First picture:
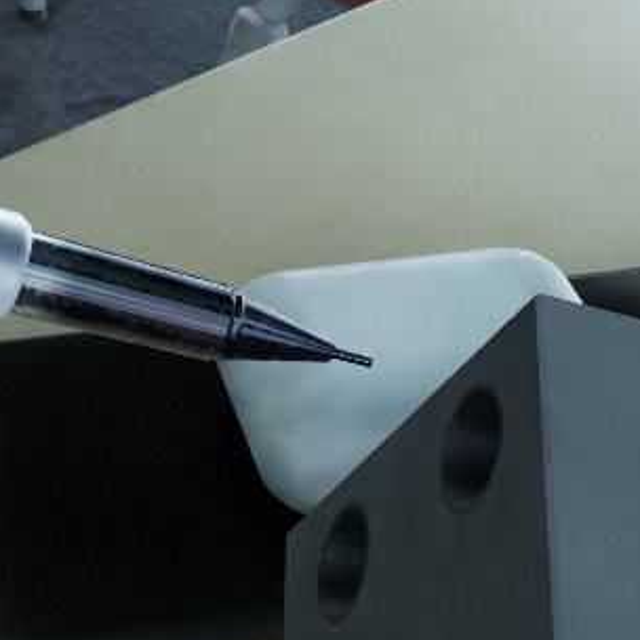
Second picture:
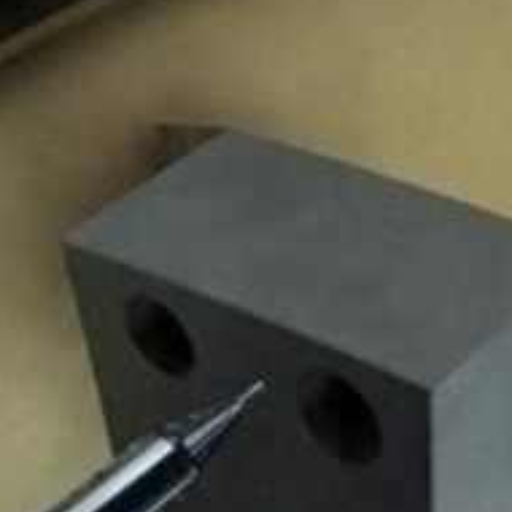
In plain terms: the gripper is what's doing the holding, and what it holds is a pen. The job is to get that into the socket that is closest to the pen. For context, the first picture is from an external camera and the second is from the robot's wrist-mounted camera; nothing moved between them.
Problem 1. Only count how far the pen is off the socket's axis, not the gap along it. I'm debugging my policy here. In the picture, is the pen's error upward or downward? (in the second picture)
Upward
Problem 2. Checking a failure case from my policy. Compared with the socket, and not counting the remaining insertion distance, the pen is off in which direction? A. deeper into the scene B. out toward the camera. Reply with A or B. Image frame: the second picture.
B
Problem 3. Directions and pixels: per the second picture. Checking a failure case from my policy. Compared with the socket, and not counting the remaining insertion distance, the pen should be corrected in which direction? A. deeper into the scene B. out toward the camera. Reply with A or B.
A
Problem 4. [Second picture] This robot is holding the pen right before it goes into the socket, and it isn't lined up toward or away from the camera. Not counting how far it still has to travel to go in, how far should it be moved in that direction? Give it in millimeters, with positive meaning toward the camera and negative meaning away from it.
-4.5 mm
